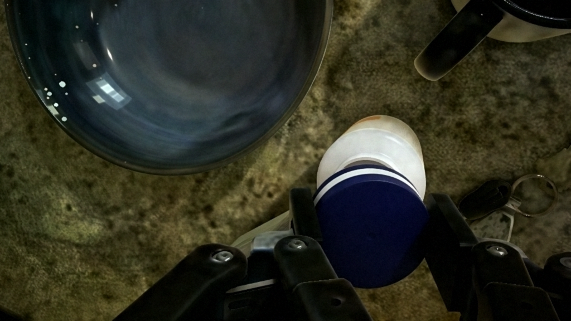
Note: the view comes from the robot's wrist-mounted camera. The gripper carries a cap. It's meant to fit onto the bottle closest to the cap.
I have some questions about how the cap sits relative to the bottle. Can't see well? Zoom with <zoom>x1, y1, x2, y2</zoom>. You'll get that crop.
<zoom>260, 81, 500, 321</zoom>
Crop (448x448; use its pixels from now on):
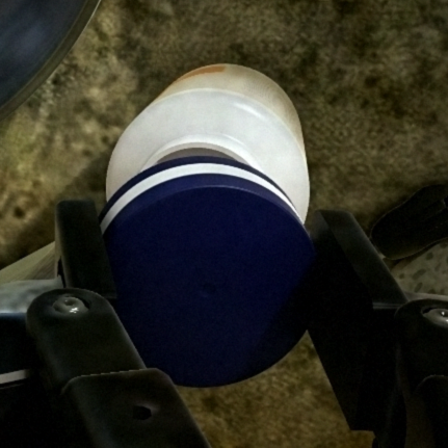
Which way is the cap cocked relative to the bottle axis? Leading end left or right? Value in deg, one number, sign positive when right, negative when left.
-13
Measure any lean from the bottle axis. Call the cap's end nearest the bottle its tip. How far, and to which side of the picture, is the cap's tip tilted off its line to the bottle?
13° to the left
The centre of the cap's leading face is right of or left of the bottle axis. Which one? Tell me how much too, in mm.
3 mm right
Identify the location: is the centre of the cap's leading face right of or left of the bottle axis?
right
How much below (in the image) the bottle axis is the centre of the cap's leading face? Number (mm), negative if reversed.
-1
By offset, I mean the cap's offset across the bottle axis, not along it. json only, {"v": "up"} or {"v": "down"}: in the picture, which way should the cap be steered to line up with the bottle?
{"v": "down"}
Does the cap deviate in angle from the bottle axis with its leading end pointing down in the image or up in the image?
up
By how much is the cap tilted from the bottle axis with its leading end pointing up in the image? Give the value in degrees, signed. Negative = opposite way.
9
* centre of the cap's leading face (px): (195, 257)
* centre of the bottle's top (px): (198, 211)
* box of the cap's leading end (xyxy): [87, 155, 305, 352]
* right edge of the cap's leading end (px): (304, 253)
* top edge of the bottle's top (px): (200, 141)
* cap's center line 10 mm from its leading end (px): (204, 281)
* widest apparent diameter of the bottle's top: 143 px
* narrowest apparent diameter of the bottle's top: 134 px
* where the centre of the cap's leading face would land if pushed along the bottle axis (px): (210, 207)
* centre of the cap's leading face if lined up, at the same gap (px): (180, 261)
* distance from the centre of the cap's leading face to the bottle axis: 3 mm
